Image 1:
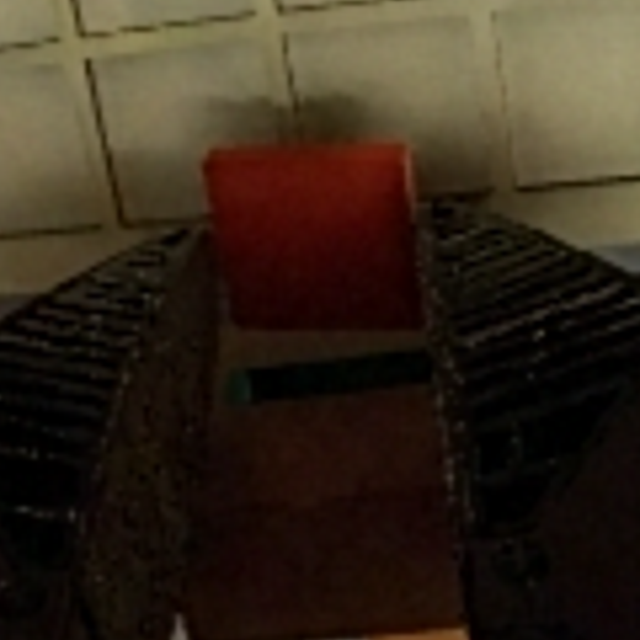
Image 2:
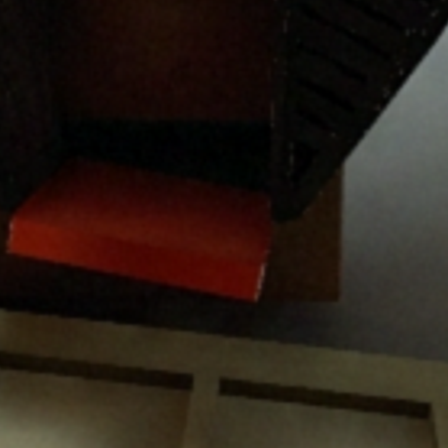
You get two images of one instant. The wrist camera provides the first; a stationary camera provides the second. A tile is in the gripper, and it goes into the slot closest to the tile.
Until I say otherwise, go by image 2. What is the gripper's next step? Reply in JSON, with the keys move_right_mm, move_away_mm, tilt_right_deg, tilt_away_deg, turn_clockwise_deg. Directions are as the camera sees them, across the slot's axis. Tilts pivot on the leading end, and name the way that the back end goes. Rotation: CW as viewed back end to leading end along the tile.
{"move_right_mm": -2.6, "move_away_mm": 0.3, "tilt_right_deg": 4, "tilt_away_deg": 9, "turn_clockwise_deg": -10}
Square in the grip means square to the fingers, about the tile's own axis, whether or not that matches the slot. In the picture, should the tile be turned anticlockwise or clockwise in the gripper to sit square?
anticlockwise
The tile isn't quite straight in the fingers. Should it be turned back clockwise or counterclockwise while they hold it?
It should be turned back counterclockwise, 10 degrees.
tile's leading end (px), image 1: [331, 320]
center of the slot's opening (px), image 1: [359, 373]
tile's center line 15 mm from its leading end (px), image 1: [314, 223]
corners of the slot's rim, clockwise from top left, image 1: [247, 370], [474, 343], [477, 375], [241, 402]
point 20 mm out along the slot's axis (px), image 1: [336, 234]
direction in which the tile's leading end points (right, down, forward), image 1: [0.14, 0.85, 0.51]
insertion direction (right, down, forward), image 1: [0.15, 0.93, 0.35]
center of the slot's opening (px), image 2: [160, 158]
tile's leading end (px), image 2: [173, 189]
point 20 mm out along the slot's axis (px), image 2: [135, 233]
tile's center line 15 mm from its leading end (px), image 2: [151, 227]
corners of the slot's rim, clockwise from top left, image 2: [35, 124], [282, 125], [283, 192], [43, 190]
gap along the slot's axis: 7.8 mm
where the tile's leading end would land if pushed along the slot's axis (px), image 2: [180, 162]
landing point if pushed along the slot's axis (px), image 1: [340, 373]
